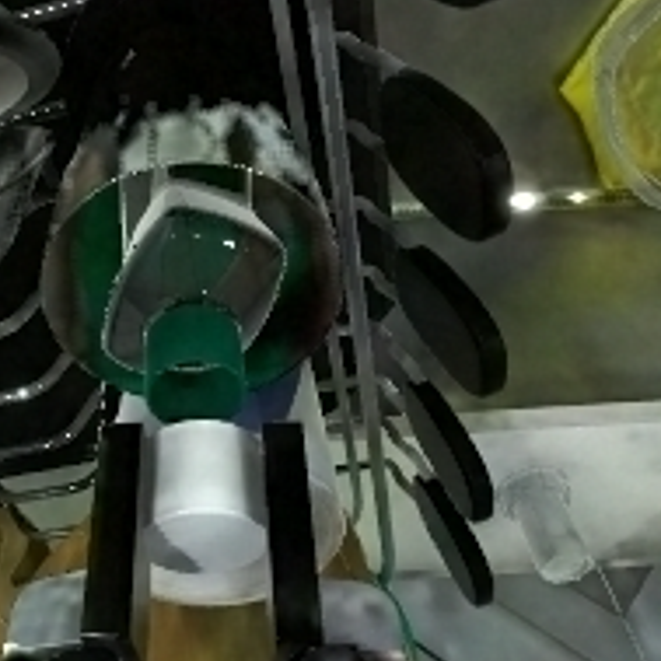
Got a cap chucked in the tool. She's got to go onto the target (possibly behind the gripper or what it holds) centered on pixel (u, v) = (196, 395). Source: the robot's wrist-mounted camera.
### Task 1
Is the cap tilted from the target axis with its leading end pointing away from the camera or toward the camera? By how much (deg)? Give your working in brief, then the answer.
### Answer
If it were straight, the cap would be seen about 50° from end-on
It's seen about 56° from end-on
Its back end leans 56 - 50 = 6° away from the camera, so its leading end points toward the camera
So: toward, 6°
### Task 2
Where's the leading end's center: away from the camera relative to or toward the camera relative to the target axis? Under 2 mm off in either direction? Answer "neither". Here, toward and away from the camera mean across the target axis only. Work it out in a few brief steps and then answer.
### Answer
Leading end at (201, 456), target at (196, 395)
Gap along the axis ≈ 13.1 mm
Pushed straight on, it lands at (198, 405)
Its miss has a component of 9.6 px away from the camera
Scale that way ≈ 3.52 px/mm
Offset = 9.6 / 3.52 = 2.7 mm
So: away
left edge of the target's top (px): (144, 398)
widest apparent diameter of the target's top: 103 px
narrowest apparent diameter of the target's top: 71 px
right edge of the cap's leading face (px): (263, 454)
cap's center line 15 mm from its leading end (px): (203, 529)
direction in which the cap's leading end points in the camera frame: [-0.01, -0.74, 0.67]
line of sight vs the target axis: 46°
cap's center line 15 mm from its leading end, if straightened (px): (204, 524)
